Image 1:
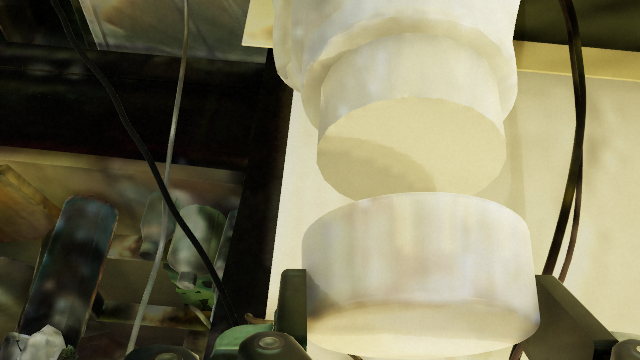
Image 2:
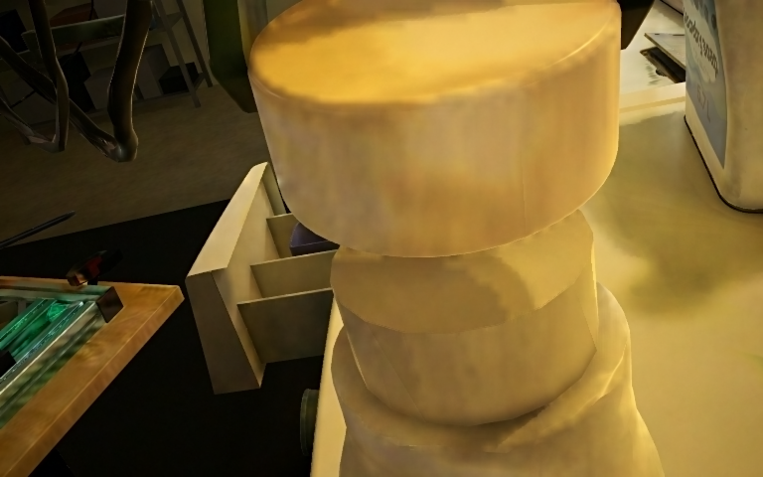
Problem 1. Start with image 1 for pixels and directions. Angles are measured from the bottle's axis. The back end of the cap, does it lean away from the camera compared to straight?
Yes

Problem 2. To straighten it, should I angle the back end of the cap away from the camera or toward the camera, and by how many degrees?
Toward the camera, 7 degrees

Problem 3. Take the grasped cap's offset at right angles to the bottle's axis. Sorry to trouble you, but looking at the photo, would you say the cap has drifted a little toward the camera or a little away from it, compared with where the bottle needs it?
away

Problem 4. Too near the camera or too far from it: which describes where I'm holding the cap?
Too far from it.
